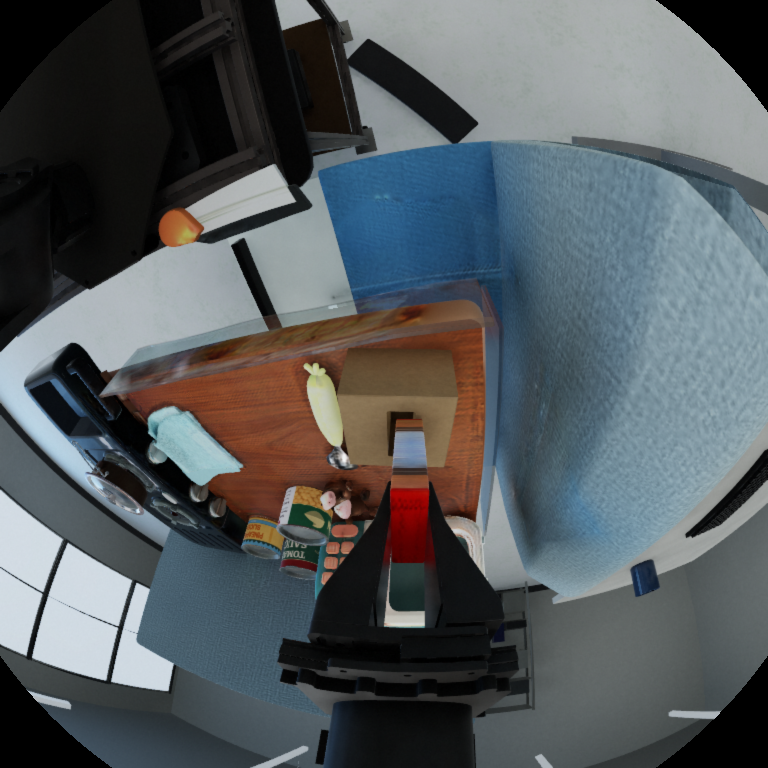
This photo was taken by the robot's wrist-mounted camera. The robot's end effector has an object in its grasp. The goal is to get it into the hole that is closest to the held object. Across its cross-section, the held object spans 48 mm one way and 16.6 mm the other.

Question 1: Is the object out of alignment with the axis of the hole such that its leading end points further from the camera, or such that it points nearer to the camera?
Further
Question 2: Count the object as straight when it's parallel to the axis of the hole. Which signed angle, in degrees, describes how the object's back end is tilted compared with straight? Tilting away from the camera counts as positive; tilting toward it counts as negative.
-25°
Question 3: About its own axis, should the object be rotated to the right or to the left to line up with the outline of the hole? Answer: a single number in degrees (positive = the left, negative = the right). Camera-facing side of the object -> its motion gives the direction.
-2
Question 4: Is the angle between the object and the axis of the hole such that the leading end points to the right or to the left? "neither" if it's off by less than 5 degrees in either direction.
neither
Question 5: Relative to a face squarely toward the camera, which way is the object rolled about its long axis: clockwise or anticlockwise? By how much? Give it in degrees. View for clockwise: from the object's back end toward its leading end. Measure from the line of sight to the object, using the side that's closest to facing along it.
1 degree clockwise
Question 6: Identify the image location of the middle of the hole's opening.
(400, 436)
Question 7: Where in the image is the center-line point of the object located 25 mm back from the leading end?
(409, 472)
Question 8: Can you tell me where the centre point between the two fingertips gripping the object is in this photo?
(410, 489)
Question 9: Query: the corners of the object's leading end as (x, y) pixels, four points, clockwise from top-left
(396, 418), (422, 418), (420, 481), (396, 481)
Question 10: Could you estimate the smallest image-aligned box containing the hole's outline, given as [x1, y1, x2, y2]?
[386, 411, 415, 457]
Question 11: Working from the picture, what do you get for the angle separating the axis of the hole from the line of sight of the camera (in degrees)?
52
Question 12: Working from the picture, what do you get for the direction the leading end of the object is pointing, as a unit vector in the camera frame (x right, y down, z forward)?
[0.07, -0.31, 0.95]
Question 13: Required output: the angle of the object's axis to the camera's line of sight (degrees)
30
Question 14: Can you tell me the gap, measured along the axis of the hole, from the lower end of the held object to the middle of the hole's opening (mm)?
12.9
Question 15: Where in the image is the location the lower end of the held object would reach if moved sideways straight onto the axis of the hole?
(400, 451)
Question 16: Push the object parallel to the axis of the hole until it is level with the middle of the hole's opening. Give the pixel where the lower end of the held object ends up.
(409, 436)
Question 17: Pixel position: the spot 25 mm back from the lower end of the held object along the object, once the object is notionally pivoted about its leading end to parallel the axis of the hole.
(408, 484)
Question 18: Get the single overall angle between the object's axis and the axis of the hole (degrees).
25
